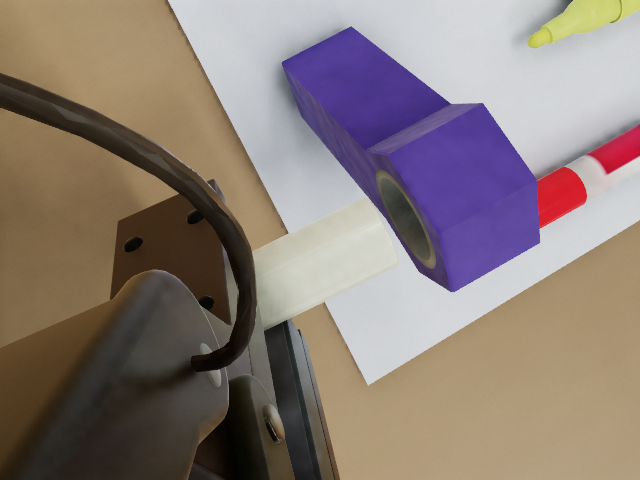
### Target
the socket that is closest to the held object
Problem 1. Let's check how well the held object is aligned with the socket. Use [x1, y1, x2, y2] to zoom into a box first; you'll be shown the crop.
[180, 70, 520, 410]
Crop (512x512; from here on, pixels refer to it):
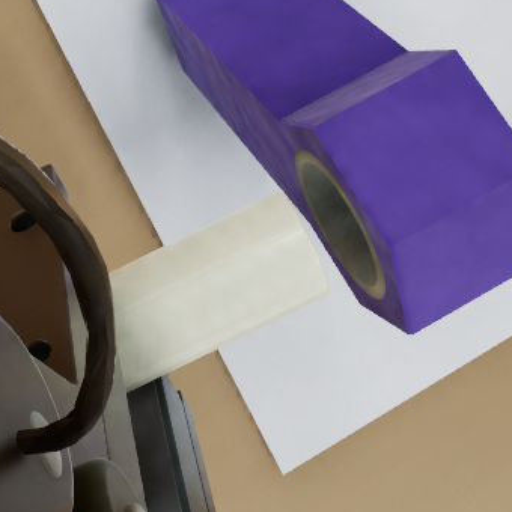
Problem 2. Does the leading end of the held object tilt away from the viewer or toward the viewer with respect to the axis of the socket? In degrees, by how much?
toward, 4°
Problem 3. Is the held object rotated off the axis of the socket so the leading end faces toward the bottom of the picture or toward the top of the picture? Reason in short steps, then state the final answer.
Leading end at [304, 242]
20 mm back along its center line: [168, 308]
If it were straight, that would be at [172, 315]
The difference has a component of 8.2 px toward the top of the picture
At about 7.65 px/mm, that's 8.2 / 7.65 = 1.1 mm
Its rear end leans asin(1.1 / 20) = 3° that way, so its leading end points toward the bottom of the picture
=> down
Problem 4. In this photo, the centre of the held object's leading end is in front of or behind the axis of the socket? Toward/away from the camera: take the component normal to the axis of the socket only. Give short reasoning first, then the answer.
Leading end at [304, 242], socket at [338, 224]
Gap along the axis ≈ 8.6 mm
Pushed straight in, it lands at [359, 211]
Its miss has a component of 24.9 px toward the viewer
Scale that way ≈ 1.76 px/mm
Offset = 24.9 / 1.76 = 14.1 mm
=> in front
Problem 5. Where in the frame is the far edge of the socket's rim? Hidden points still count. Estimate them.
[324, 232]
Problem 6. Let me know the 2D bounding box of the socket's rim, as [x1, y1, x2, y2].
[302, 161, 377, 286]
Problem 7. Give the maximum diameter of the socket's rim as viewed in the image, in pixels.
142 px
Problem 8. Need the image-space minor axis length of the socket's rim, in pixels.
33 px
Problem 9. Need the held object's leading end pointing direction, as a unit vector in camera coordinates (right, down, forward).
[0.90, -0.44, 0.04]
